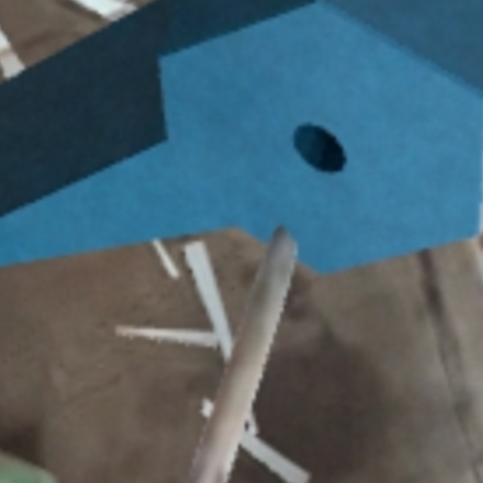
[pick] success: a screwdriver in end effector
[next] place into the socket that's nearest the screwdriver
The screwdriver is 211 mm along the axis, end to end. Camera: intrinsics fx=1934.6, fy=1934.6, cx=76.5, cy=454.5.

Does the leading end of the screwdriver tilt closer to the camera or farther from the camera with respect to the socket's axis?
farther
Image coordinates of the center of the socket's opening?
(319, 148)
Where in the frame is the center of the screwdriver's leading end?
(287, 235)
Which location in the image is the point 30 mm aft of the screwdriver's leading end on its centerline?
(226, 421)
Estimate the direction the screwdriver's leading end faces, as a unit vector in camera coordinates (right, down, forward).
[0.27, -0.68, 0.68]
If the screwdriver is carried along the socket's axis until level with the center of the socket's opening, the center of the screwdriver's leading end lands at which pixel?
(319, 146)
